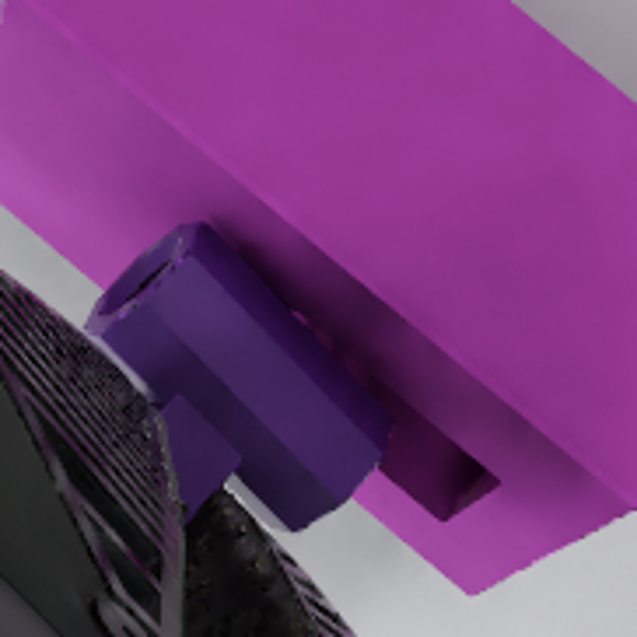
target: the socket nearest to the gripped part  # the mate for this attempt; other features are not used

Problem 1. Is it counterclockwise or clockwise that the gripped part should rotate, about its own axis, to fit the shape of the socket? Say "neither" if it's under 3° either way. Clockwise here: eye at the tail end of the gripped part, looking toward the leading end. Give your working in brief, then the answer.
Across its leading end, its midline runs from [192, 220] to [383, 420]
Matched to the socket, that would run from [182, 227] to [397, 417]
So it's rolled about 18° clockwise
Answer: counterclockwise
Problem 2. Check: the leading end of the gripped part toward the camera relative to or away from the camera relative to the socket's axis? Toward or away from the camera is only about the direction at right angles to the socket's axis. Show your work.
Leading end at [289, 322], socket at [343, 397]
Gap along the axis ≈ 0.8 mm
Pushed straight in, it lands at [294, 315]
Its miss has a component of 32.0 px toward the camera
Scale that way ≈ 4.09 px/mm
Offset = 32.0 / 4.09 = 7.8 mm
Answer: toward
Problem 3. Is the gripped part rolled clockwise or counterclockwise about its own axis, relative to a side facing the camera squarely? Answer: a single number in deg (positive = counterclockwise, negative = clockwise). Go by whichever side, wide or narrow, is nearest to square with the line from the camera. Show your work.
Across its leading end, its midline runs from [192, 220] to [383, 420]
Square to the camera, that would run from [183, 226] to [396, 418]
So it's rolled about 16° clockwise
Answer: -16
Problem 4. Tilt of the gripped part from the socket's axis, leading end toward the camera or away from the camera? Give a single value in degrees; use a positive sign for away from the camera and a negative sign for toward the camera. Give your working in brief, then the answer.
If it were straight, the gripped part would be seen about 69° from end-on
It's seen about 75° from end-on
Its tail end leans 75 - 69 = 6° away from the camera, so its leading end points toward the camera
Answer: -6
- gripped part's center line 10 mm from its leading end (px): [210, 408]
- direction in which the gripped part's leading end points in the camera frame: [0.66, -0.72, 0.20]
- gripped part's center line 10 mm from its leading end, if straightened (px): [215, 409]
